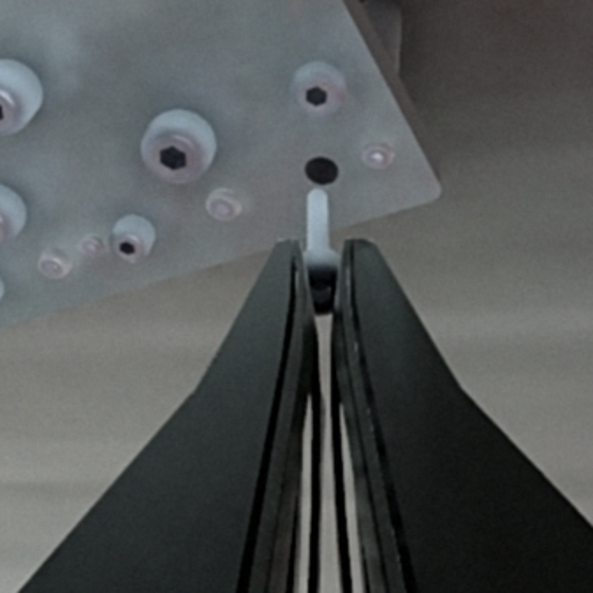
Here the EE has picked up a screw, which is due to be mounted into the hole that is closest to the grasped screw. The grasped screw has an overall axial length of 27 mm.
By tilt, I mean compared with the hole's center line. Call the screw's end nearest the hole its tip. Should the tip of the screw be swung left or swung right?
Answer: It should be swung right.
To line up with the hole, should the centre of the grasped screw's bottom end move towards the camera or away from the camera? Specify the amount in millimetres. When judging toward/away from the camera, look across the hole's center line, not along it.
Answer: 2.8 mm away
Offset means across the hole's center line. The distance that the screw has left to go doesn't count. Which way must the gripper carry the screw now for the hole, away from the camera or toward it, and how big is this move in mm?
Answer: Away from the camera, 2.8 mm.
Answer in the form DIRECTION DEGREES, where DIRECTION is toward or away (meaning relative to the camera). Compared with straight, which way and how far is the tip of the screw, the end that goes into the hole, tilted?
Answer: away 14
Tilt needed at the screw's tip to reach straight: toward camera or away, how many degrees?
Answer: Toward, 14°
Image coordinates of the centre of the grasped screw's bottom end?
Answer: (317, 195)
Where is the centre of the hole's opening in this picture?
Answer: (321, 170)
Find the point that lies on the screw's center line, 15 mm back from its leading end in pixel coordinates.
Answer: (318, 243)
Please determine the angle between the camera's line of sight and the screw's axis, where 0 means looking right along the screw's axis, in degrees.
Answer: 27
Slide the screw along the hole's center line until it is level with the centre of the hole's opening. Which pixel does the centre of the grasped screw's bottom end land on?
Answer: (324, 158)
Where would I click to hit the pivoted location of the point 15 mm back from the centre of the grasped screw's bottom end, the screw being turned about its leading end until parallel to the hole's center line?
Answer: (304, 262)
